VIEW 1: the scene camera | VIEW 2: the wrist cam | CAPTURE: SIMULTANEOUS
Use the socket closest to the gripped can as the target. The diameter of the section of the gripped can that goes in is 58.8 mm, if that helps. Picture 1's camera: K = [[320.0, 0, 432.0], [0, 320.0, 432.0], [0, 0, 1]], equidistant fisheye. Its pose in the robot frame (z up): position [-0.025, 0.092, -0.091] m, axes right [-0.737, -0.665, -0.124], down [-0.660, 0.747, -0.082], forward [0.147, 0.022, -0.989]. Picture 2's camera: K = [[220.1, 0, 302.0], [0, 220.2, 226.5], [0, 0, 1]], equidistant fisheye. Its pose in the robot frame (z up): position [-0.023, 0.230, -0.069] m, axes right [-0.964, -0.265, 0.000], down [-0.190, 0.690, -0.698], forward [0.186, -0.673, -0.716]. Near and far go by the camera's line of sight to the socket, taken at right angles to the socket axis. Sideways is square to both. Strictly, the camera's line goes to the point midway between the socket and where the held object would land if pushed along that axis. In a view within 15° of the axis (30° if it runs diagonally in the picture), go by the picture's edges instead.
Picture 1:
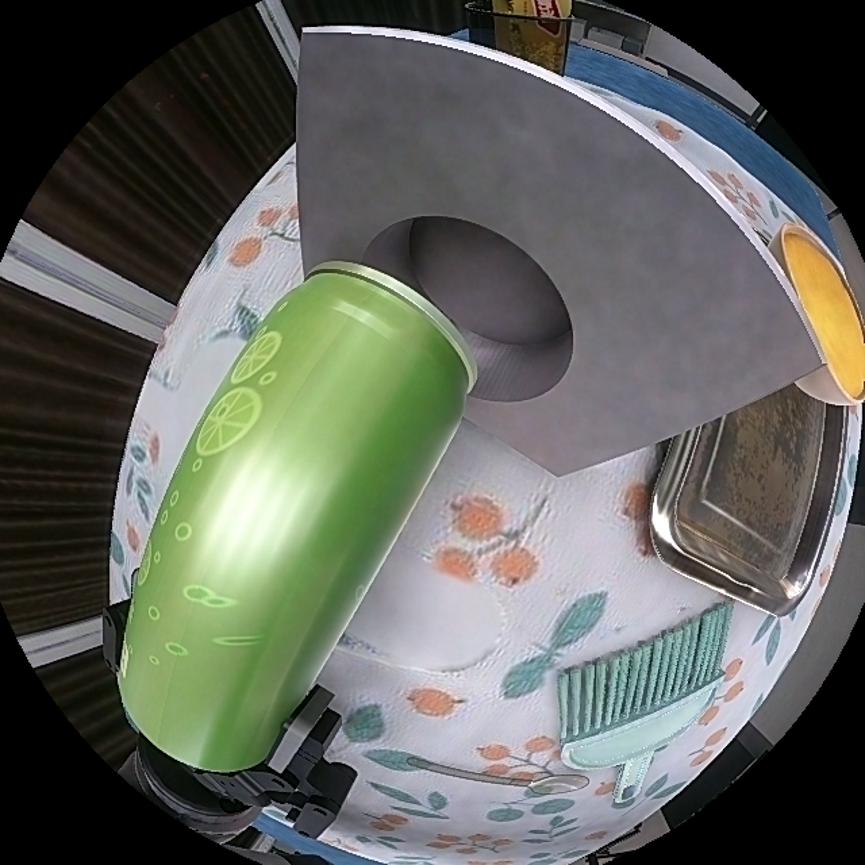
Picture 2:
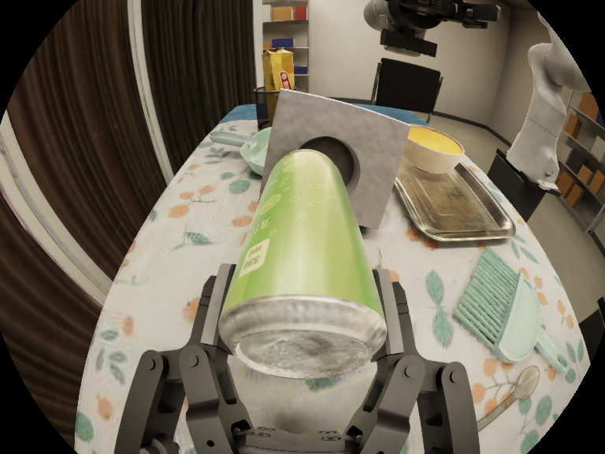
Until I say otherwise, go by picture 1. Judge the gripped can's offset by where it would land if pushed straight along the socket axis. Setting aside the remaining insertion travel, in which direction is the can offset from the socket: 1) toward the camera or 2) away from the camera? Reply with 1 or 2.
2

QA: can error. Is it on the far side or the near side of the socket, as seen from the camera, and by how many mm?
Far side, 13.7 mm

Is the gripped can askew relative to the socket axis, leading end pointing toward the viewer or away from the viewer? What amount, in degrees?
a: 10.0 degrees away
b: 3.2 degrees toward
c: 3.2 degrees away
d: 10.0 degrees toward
d

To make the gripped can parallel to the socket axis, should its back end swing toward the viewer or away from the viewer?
toward
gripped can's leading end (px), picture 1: [387, 334]
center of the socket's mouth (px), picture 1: [455, 325]
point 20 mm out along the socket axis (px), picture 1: [416, 381]
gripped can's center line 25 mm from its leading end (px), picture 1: [337, 409]
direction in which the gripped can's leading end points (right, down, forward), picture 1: [0.49, -0.85, 0.20]
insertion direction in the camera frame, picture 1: [0.47, -0.80, 0.38]
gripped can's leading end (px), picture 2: [305, 181]
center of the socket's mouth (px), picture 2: [326, 171]
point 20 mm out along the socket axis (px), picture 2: [328, 175]
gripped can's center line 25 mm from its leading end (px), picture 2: [305, 194]
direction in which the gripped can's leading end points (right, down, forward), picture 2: [0.03, -0.57, 0.82]
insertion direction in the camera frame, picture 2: [0.01, -0.41, 0.91]
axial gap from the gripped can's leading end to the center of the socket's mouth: 6.1 mm
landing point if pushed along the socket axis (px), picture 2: [305, 179]
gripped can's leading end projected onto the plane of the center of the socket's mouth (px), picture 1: [398, 320]

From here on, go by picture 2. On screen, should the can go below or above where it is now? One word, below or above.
above

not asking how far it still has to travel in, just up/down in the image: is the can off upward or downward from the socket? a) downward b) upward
a
